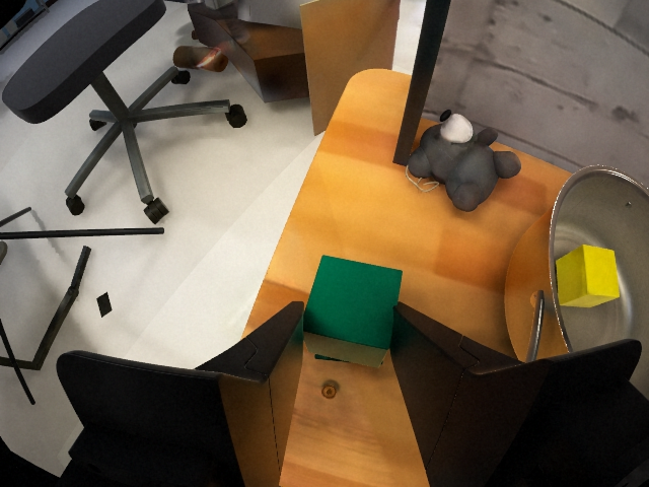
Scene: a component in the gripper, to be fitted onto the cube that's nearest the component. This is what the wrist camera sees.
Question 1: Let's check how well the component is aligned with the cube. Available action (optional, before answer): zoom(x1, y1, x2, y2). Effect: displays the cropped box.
zoom(290, 260, 410, 380)
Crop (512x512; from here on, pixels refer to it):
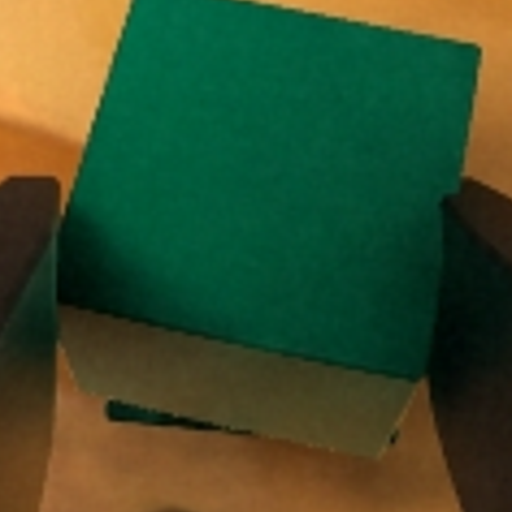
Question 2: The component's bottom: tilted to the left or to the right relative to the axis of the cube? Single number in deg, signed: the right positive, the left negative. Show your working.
Bottom at [261, 287]
20 mm back along its center line: [268, 210]
If it were straight, that would be at [270, 261]
The difference has a component of 0.9 px to the left
At about 12.13 px/mm, that's 0.9 / 12.13 = 0.1 mm
Its top leans asin(0.1 / 20) = 0° that way
=> 0
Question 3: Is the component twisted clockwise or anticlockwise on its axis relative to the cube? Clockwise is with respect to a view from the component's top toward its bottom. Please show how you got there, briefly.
Across its bottom, its midline runs from [115, 254] to [410, 317]
Matched to the cube, that would run from [111, 272] to [412, 299]
So it's rolled about 8° clockwise
=> Clockwise
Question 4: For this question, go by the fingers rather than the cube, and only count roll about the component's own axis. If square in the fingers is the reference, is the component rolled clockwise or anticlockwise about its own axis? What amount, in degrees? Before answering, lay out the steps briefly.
Across its bottom, its midline runs from [115, 254] to [410, 317]
Square in the fingers, that would run from [110, 290] to [412, 281]
So it's rolled about 15° clockwise
=> 15° clockwise
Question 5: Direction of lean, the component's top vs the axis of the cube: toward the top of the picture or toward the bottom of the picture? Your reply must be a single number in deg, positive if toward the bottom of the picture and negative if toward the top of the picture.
-13
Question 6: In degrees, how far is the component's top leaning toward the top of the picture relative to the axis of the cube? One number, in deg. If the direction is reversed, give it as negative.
13
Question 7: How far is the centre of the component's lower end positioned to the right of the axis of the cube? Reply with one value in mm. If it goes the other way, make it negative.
-0.5
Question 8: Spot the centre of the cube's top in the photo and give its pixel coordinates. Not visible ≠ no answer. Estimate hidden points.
[265, 291]
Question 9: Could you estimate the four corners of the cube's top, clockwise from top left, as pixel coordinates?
[136, 136], [421, 162], [397, 448], [101, 419]
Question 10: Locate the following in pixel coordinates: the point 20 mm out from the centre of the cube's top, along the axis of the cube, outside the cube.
[274, 267]
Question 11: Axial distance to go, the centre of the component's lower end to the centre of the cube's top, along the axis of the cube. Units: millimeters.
Hard to tell from nearly end-on: probably 0 to 15 mm. A side view would settle it.
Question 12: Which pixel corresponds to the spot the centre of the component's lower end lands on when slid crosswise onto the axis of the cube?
[267, 285]
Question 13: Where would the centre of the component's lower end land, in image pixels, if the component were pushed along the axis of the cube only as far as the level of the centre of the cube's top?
[260, 292]
